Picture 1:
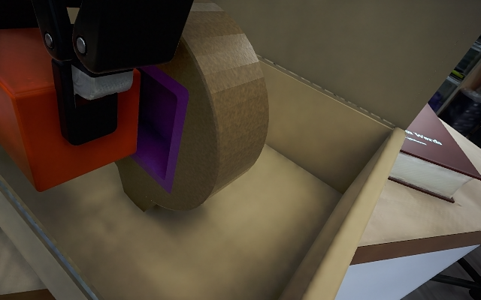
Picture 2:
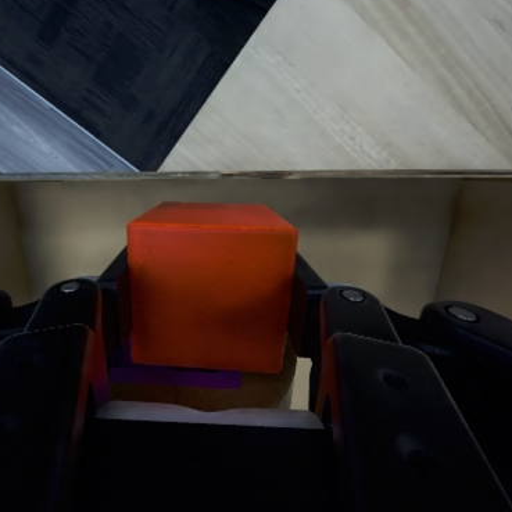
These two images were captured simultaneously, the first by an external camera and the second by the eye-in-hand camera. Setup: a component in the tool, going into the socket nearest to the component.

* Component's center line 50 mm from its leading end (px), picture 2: [212, 212]
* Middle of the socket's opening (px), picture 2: [159, 322]
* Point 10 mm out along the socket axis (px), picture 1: [119, 121]
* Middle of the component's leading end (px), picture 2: [207, 326]
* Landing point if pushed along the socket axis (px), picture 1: [113, 91]
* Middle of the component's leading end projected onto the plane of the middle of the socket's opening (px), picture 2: [207, 328]
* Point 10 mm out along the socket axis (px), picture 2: [159, 302]
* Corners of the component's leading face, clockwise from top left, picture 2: [161, 295], [258, 300], [282, 376], [130, 365]
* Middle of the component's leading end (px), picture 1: [111, 92]
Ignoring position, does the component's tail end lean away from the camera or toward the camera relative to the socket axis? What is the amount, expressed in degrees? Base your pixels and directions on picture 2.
Away, 1°
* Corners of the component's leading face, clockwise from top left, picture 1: [81, 24], [142, 71], [137, 153], [88, 107]
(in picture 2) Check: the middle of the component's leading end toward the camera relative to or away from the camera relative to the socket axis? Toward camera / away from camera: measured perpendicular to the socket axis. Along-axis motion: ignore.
Toward
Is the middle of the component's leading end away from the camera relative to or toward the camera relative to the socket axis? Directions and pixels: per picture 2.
Toward
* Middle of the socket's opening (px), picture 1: [137, 115]
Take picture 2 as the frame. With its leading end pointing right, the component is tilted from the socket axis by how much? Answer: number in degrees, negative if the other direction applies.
0
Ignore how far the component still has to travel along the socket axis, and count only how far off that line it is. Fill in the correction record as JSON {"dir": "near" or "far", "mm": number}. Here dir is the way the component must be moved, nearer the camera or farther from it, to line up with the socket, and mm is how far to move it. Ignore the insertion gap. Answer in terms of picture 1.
{"dir": "near", "mm": 15.4}
